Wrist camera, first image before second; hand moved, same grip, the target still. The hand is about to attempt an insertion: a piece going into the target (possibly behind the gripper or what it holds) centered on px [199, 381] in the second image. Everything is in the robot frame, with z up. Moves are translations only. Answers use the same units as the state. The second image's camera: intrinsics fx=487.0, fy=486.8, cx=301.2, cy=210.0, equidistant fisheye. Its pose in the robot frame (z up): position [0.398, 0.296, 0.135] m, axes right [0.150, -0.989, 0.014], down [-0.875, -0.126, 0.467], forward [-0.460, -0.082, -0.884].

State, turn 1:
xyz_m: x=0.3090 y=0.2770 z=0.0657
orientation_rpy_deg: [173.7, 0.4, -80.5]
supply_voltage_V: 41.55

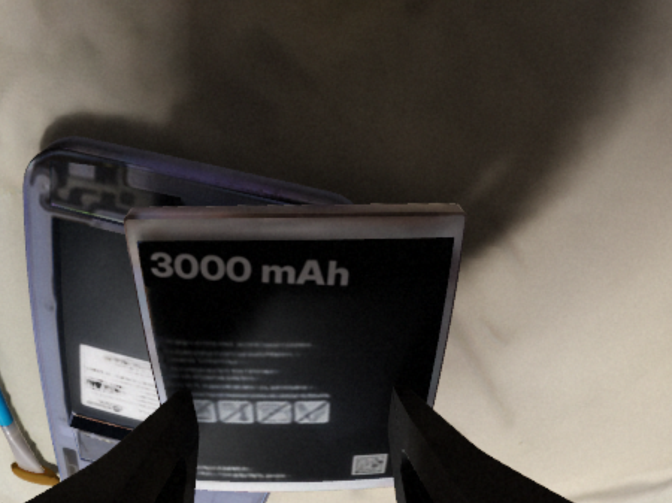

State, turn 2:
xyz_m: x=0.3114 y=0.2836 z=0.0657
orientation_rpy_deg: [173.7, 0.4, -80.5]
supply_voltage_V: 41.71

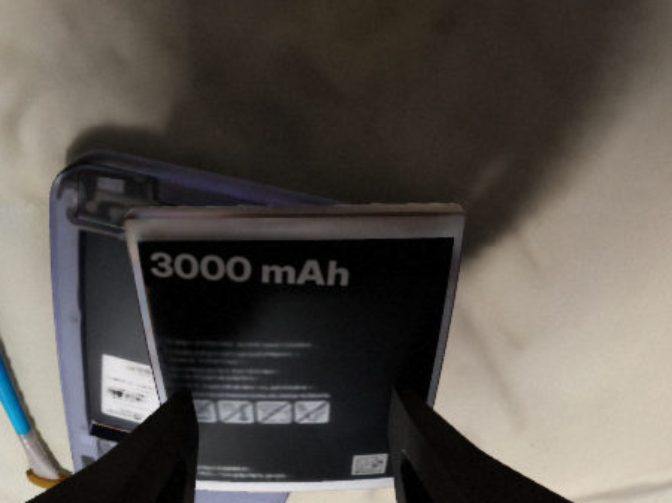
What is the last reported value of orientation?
[173.7, 0.4, -80.5]
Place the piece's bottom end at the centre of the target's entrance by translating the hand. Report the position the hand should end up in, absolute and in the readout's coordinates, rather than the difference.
x=0.2906 y=0.3067 z=0.0538
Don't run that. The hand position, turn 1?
x=0.3090 y=0.2770 z=0.0657
